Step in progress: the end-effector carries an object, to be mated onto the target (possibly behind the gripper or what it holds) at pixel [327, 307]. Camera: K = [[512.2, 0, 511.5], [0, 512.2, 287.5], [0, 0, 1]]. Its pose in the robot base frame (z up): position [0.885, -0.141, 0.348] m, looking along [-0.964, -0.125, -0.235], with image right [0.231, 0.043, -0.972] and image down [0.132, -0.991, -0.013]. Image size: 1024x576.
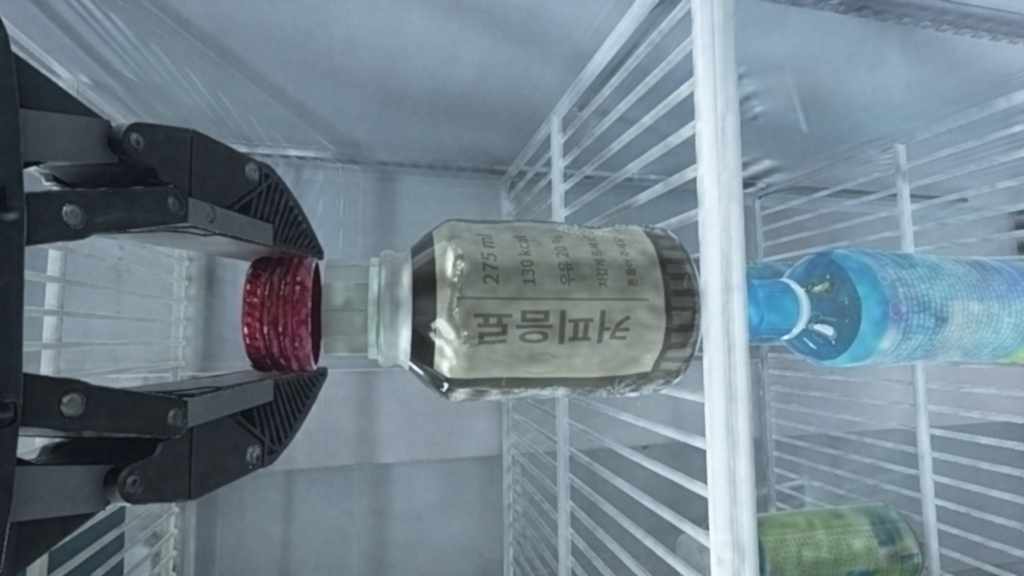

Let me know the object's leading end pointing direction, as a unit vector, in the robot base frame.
[-0.03, 0.01, -1.00]

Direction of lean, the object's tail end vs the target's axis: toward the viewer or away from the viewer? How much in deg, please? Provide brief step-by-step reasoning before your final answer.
Leading end at [317, 313]
10 mm back along its center line: [285, 313]
If it were straight, that would be at [285, 313]
The difference has a component of 0.2 px toward the viewer
At about 0.59 px/mm, that's 0.2 / 0.59 = 0.3 mm
Its tail end leans asin(0.3 / 10) = 2° that way, so its leading end points away from the viewer
Answer: 2° toward

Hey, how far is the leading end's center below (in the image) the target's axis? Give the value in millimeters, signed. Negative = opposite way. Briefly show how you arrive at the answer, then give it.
Leading end at [317, 313], target at [327, 307]
Gap along the axis ≈ 2.6 mm
Pushed straight on, it lands at [326, 313]
Its miss has a component of 5.8 px toward the bottom of the picture
Scale that way ≈ 2.95 px/mm
Offset = 5.8 / 2.95 = 2.0 mm
Answer: 2.0

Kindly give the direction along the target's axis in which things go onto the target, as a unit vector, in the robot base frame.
[0.00, 0.00, -1.00]

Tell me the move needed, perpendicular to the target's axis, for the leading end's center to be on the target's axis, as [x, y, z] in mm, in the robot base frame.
[-3.8, 1.3, 0.0]

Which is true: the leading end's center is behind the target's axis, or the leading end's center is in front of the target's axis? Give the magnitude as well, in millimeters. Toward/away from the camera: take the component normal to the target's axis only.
Hard to tell from this view: probably between 9.0 mm in front and 4.0 mm behind. A closer look or another angle would help.

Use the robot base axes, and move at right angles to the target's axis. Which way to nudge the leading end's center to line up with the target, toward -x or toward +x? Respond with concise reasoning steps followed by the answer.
Move toward the bottom of the picture ≈ -2.0 mm, along [0.17, -0.98, 0.00]
Move away from the viewer ≈ 3.5 mm, along [-0.98, -0.17, 0.00]
x: -2.0 × 0.17 + 3.5 × -0.98 = -3.8 mm
Answer: -x
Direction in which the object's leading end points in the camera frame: [0.97, 0.00, 0.26]
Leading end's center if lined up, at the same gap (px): [319, 307]
